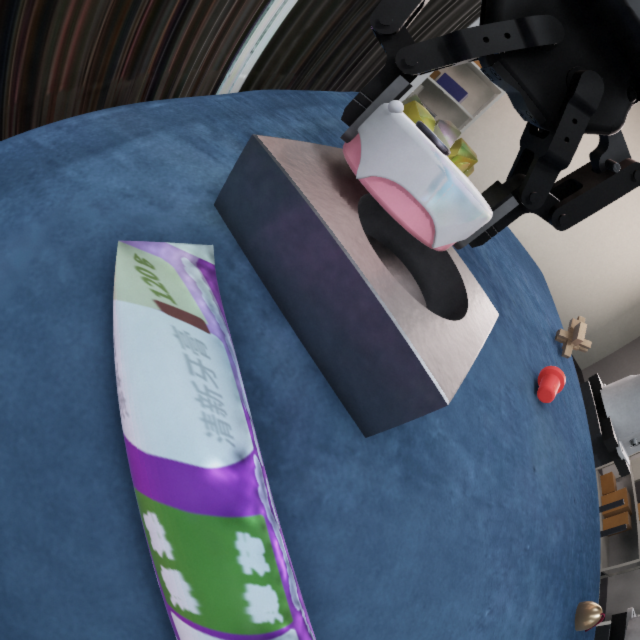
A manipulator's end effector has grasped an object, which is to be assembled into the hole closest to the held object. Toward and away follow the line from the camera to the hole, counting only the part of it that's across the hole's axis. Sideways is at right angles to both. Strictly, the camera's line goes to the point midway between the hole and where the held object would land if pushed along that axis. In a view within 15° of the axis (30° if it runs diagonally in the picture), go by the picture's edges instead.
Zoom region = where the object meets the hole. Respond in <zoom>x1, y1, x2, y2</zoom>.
<zoom>140, 40, 530, 430</zoom>
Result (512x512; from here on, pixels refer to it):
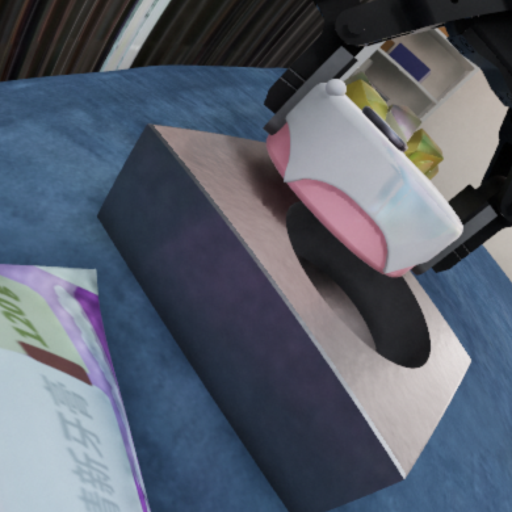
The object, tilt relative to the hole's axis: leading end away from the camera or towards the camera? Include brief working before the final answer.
If it were straight, the object would be seen about 73° from end-on
It's seen about 77° from end-on
Its back end leans 77 - 73 = 4° away from the camera, so its leading end points towards the camera
=> Towards
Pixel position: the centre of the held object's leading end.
(336, 204)
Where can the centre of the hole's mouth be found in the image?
(366, 278)
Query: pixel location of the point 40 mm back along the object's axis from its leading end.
(419, 129)
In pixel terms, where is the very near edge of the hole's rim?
(338, 316)
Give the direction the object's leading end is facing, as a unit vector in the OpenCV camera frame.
[-0.62, 0.51, 0.60]
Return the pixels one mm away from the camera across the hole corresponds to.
1.1
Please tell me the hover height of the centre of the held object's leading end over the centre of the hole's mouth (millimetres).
7.9 mm
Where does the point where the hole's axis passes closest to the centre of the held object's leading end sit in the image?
(382, 264)
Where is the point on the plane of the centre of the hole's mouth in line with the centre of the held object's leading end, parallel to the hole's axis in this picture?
(321, 218)
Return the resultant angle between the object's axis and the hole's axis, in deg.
5 degrees
